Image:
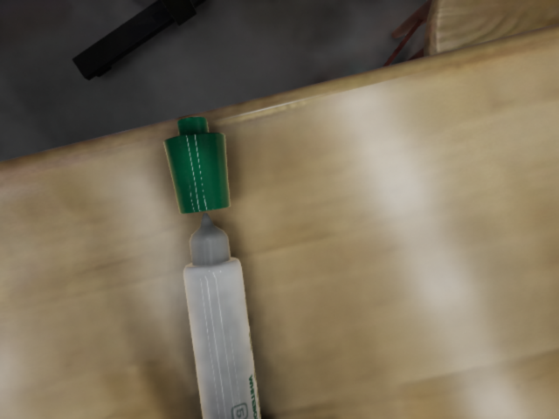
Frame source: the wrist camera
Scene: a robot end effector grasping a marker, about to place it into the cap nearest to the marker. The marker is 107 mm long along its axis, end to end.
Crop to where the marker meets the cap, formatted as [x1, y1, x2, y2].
[130, 170, 300, 340]
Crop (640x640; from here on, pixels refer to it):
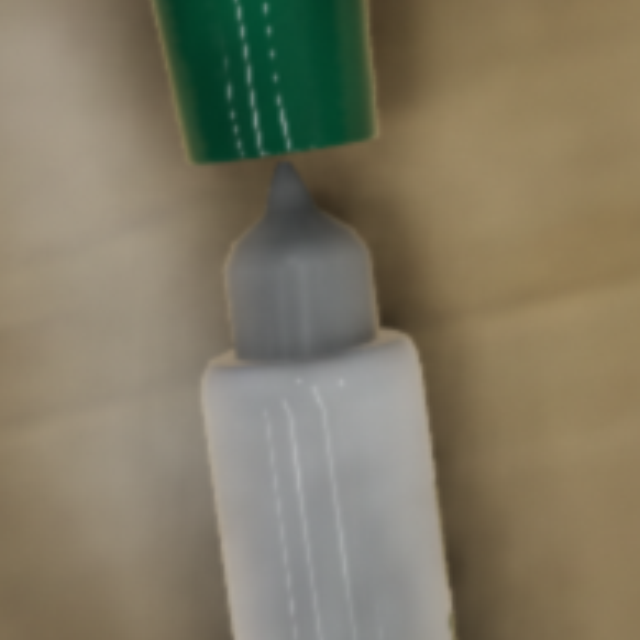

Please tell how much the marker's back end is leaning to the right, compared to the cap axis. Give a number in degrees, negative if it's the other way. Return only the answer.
-1

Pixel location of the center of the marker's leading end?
[283, 162]

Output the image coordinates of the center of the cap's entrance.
[284, 151]

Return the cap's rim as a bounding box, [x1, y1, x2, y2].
[197, 138, 369, 164]

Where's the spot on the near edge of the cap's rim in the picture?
[284, 153]

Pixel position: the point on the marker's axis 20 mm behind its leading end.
[315, 406]

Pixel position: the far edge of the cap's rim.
[283, 149]

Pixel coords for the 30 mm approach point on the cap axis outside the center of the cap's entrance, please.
[339, 519]

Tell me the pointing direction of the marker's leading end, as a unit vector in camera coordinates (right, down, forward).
[-0.12, -0.99, -0.04]

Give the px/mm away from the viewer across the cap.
0.3

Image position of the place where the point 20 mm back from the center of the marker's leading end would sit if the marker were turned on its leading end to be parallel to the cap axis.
[320, 405]

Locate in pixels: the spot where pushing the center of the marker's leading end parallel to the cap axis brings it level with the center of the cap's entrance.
[282, 151]

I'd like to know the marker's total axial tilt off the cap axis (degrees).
1
